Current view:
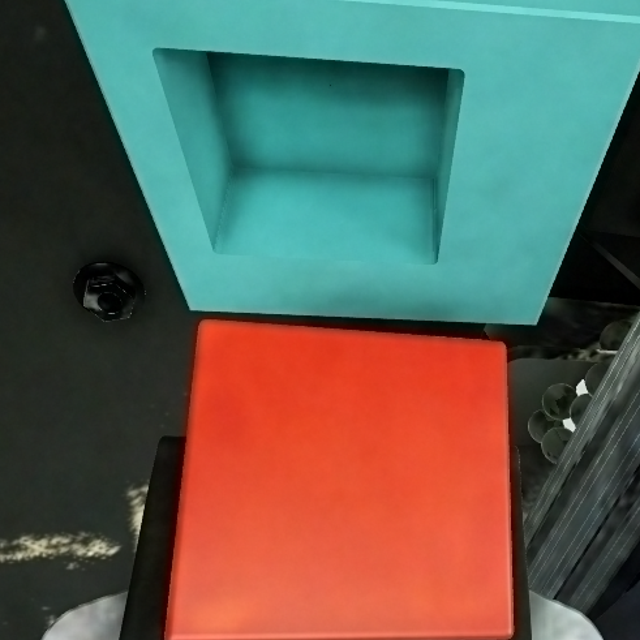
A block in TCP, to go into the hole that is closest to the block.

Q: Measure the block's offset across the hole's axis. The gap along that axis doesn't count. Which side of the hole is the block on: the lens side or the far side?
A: the far side
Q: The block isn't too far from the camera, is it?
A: Yes, it is.
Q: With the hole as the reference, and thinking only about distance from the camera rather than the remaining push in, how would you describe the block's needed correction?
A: Closer to the camera
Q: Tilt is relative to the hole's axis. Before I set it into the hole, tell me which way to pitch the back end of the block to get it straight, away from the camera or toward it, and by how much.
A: Toward the camera by 14.7°
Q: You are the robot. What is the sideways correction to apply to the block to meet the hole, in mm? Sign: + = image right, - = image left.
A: -8.0 mm
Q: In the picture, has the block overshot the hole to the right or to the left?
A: It has overshot to the right.
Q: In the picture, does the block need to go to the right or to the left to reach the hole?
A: It needs to go to the left.
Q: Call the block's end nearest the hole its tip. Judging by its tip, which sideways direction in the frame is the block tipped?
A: Left
